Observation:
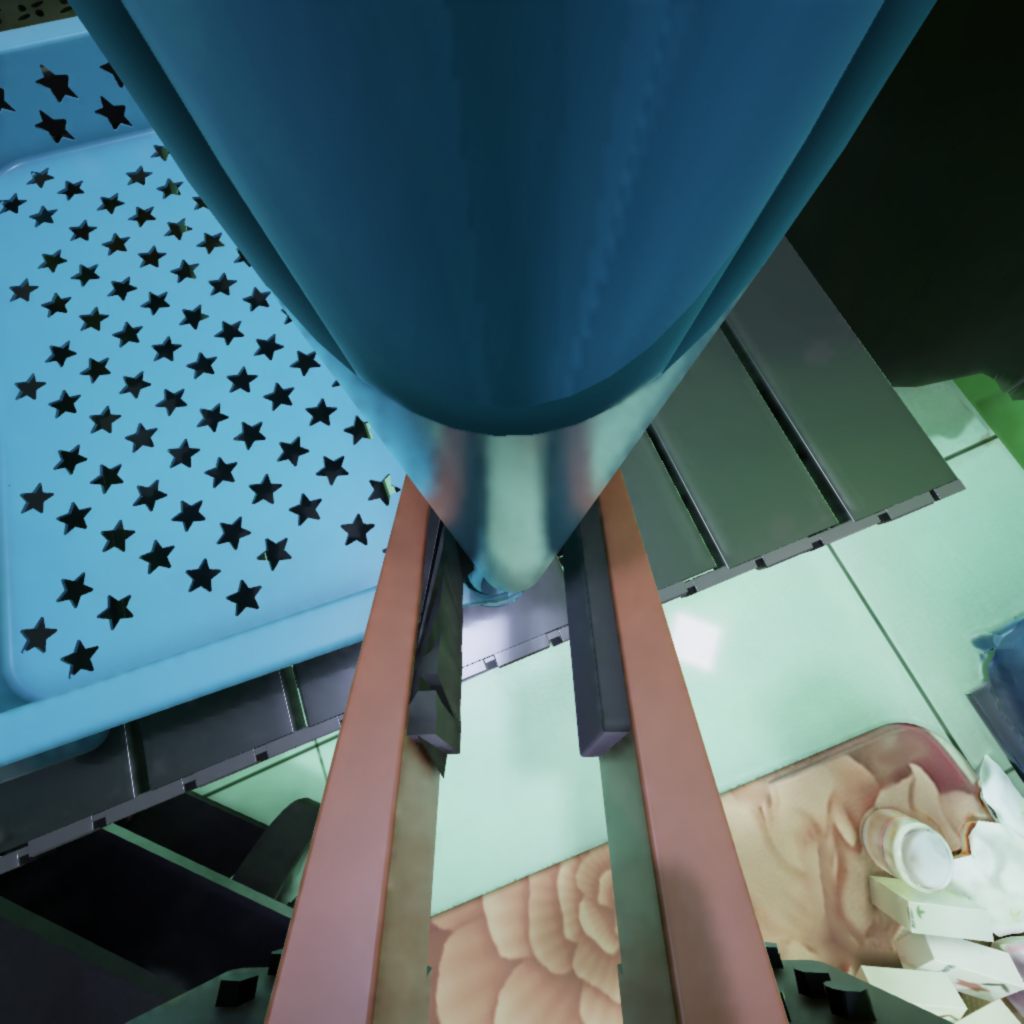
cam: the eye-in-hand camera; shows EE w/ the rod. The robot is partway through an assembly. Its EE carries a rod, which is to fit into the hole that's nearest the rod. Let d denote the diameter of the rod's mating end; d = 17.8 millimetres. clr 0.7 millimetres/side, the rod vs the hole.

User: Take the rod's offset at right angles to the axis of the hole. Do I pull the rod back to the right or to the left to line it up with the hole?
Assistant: left
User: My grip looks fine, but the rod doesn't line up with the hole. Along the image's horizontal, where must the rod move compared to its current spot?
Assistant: To the left of it.
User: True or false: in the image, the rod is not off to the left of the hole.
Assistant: True
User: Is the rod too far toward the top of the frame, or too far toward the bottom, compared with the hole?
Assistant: Too far toward the bottom
